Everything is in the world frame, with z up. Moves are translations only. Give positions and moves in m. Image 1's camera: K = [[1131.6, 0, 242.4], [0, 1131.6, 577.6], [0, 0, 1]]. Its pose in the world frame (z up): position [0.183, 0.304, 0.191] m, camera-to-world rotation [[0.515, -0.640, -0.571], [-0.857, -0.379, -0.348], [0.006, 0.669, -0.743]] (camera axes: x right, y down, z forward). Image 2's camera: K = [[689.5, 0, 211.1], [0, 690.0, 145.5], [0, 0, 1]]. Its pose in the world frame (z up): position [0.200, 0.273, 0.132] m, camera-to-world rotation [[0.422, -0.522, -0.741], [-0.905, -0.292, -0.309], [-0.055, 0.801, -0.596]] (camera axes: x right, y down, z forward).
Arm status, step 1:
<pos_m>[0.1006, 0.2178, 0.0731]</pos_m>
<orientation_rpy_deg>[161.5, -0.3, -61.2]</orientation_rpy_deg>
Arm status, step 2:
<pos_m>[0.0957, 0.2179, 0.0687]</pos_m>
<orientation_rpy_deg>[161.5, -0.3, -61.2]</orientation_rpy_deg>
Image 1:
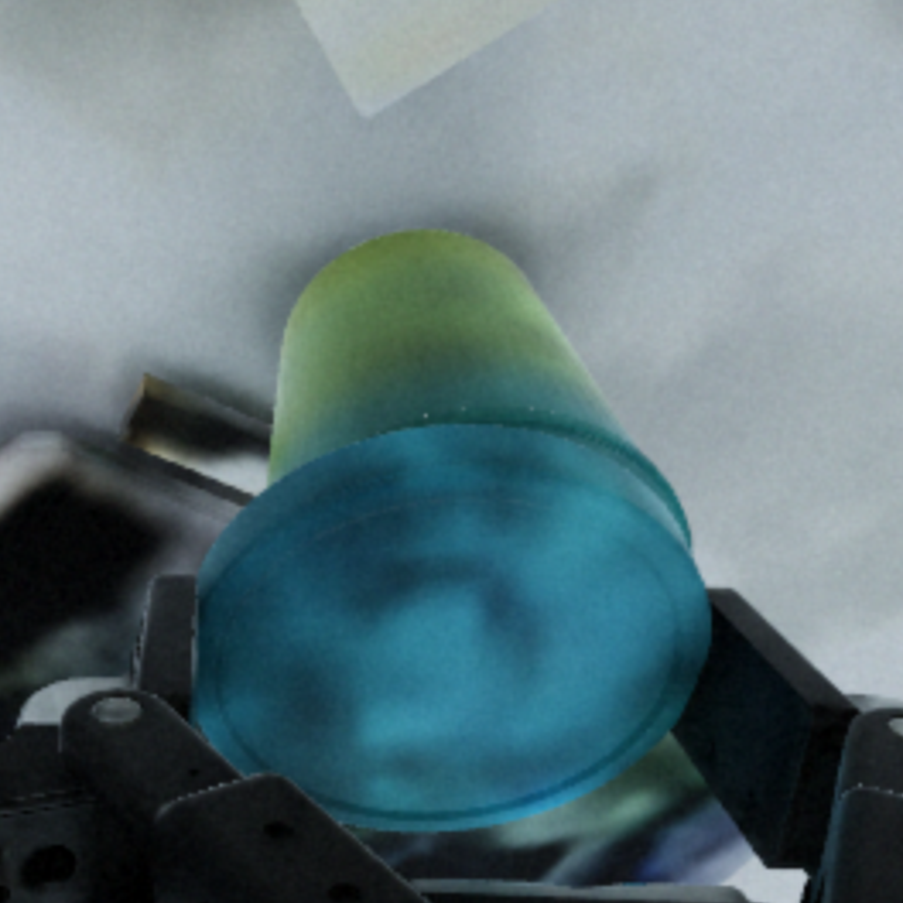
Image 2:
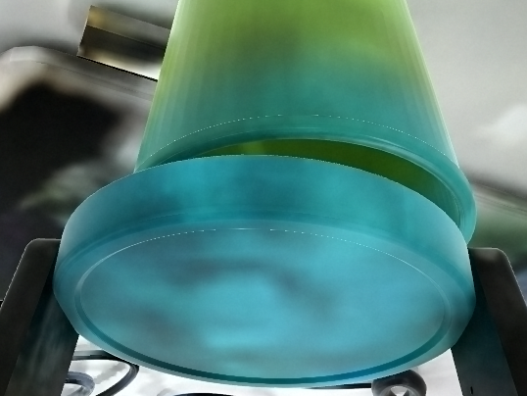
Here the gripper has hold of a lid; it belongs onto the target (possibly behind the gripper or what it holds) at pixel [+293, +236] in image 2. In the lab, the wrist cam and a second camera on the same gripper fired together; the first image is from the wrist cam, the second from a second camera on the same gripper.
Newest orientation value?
[161.5, -0.3, -61.2]
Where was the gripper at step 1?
[0.1006, 0.2178, 0.0731]
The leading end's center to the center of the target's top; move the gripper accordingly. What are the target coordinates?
[0.0973, 0.2117, 0.0607]
